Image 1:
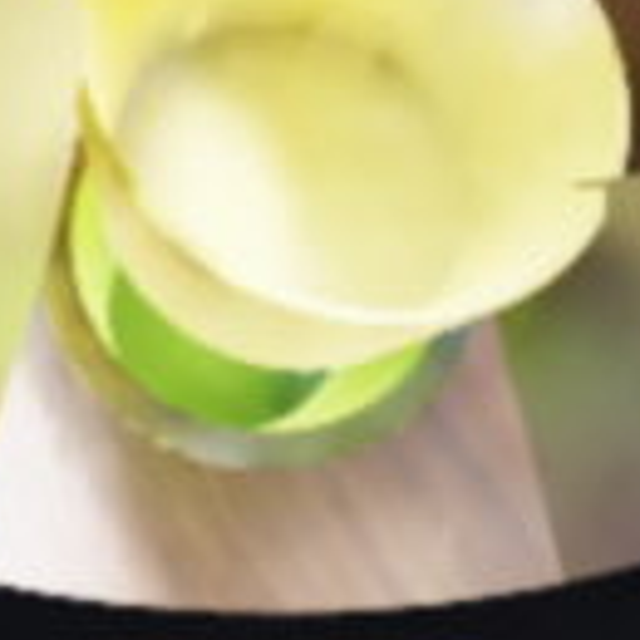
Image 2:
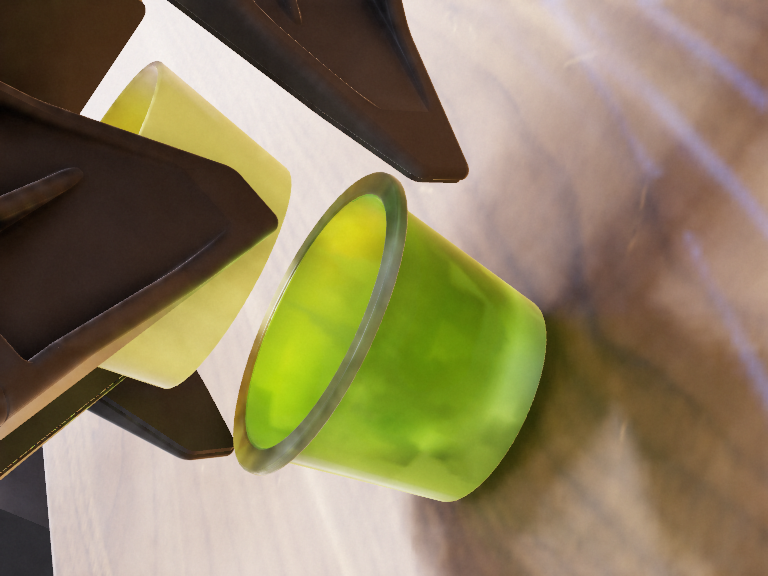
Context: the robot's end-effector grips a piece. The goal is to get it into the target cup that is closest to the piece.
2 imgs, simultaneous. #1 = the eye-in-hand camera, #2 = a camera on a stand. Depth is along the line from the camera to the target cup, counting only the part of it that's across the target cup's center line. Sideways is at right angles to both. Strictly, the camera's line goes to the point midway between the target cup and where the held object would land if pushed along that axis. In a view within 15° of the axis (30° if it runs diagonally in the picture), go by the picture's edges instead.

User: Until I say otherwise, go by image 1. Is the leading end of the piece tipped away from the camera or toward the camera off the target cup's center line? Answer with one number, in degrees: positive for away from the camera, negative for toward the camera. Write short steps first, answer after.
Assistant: If it were straight, the piece would be seen about 25° from end-on
It's seen about 30° from end-on
Its rear end leans 30 - 25 = 5° away from the camera, so its leading end points toward the camera
Final answer: -5
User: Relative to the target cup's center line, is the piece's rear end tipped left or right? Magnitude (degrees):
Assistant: 0 degrees
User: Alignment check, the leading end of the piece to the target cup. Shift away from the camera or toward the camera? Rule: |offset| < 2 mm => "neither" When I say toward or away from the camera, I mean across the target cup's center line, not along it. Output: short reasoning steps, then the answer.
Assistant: Image 1: leading end at (290, 182), target cup at (265, 238)
Image 2: leading end at (224, 277), target cup at (312, 319)
Let g be the gap along the axis, d the offset away from image 1's camera, and s the offset to the right in image 1
s ≈ -0.4 mm
In image 1 it looks 6.7 mm out along the axis: 0.38 g + 0.93 d = 6.7
In image 2 it looks 16.4 mm out along the axis: 0.95 g + 0.12 d - 0.27 s = 16.4
Solving: g = 17.1 mm, d = 0.2 mm
Final answer: neither
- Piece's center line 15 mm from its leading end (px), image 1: (327, 114)
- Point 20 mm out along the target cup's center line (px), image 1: (298, 175)
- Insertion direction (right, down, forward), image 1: [-0.22, 0.36, 0.90]
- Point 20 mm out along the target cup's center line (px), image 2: (209, 271)
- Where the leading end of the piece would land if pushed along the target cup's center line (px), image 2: (311, 318)
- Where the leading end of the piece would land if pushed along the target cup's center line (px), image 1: (263, 235)
